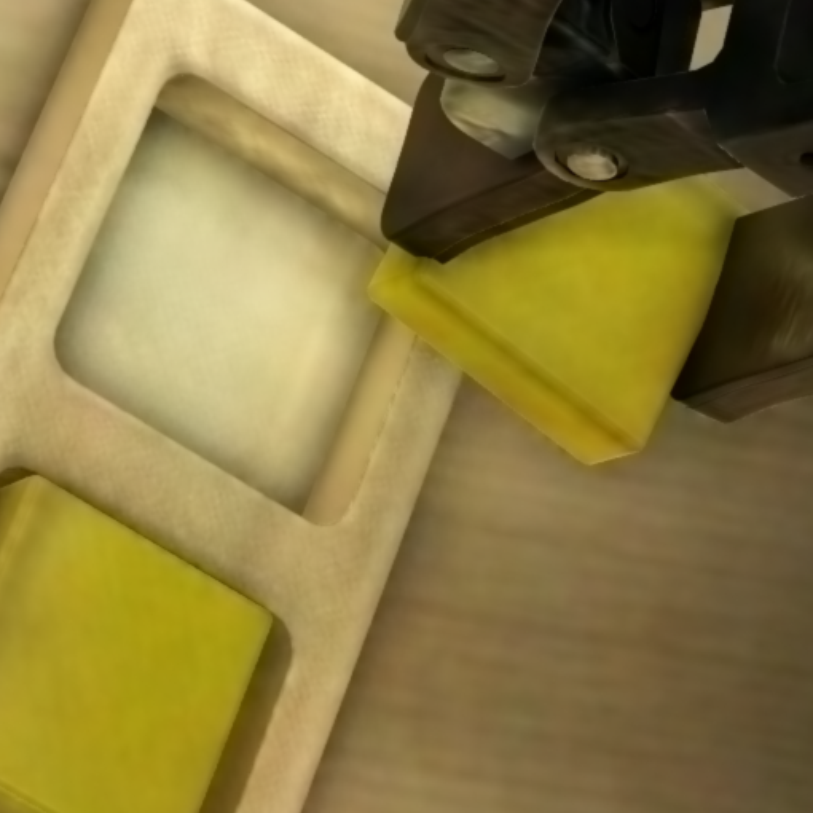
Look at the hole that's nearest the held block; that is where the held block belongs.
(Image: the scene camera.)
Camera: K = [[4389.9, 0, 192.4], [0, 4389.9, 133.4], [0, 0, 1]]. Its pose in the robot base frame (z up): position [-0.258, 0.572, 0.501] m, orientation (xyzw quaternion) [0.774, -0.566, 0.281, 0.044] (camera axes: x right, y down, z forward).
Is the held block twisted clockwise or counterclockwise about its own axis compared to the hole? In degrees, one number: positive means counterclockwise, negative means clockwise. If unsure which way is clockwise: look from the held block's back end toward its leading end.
-6
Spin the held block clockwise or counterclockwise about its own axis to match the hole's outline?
Counterclockwise
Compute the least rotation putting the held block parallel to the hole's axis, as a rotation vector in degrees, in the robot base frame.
[-1, 2, 0]
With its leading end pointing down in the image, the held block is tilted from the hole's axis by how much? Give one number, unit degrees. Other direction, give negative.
-2
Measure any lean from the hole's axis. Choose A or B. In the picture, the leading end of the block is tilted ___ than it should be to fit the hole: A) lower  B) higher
B
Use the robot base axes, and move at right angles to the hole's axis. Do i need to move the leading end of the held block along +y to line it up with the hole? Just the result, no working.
Yes
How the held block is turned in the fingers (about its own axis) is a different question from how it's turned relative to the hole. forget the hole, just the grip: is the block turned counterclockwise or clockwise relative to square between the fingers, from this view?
clockwise
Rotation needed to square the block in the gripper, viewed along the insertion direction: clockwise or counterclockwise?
Counterclockwise
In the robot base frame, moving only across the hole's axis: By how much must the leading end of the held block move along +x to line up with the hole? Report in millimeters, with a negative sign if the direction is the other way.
-6.8
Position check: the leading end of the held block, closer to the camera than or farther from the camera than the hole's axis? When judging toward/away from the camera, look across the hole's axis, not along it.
Farther
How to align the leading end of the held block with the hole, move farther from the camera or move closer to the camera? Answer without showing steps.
Closer
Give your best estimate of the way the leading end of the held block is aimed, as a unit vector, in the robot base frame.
[0.03, 0.01, -1.00]
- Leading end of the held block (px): (534, 264)
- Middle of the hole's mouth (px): (255, 297)
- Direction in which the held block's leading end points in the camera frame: [-0.49, 0.22, 0.85]
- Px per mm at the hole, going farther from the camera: 7.7
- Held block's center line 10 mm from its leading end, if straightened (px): (586, 243)
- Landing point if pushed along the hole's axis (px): (429, 307)
